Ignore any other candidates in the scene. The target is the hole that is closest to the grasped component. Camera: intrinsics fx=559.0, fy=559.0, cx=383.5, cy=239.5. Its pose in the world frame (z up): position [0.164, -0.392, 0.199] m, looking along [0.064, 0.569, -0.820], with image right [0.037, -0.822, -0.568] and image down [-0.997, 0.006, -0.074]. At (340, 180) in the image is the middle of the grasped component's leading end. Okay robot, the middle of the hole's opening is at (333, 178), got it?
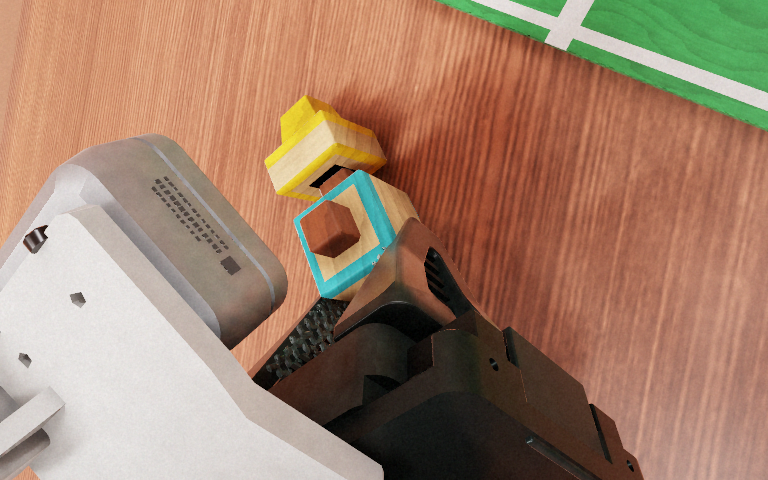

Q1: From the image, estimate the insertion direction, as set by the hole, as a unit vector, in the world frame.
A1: [0.86, 0.50, 0.00]
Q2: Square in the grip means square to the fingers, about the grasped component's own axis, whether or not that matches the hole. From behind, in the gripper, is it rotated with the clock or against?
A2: with
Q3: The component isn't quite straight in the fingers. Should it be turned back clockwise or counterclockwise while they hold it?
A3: It should be turned back counterclockwise, 6 degrees.
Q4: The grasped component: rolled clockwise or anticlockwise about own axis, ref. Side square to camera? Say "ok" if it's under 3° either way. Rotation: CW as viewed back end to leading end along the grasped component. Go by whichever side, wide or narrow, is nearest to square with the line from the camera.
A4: anticlockwise
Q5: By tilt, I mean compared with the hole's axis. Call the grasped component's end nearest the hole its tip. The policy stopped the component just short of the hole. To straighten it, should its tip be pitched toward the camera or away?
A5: Its tip should be pitched toward the camera.
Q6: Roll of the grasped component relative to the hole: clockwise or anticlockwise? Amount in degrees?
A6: clockwise, 5°
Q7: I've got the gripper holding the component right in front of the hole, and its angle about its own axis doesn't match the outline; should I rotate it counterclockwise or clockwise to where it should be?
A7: Rotate it 5° counterclockwise.
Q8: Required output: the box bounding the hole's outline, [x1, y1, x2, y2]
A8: [308, 164, 359, 191]
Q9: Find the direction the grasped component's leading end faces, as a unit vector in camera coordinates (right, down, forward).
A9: [-0.37, -0.83, 0.42]
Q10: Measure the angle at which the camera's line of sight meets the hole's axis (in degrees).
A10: 62°
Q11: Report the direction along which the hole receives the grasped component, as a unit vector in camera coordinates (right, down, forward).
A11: [-0.38, -0.86, 0.34]
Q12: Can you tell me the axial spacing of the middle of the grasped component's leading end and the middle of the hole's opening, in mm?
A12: 1.8 mm
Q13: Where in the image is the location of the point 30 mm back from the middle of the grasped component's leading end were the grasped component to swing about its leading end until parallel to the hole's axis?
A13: (370, 251)
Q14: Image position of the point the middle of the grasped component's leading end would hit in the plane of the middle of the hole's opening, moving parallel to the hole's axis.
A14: (338, 176)
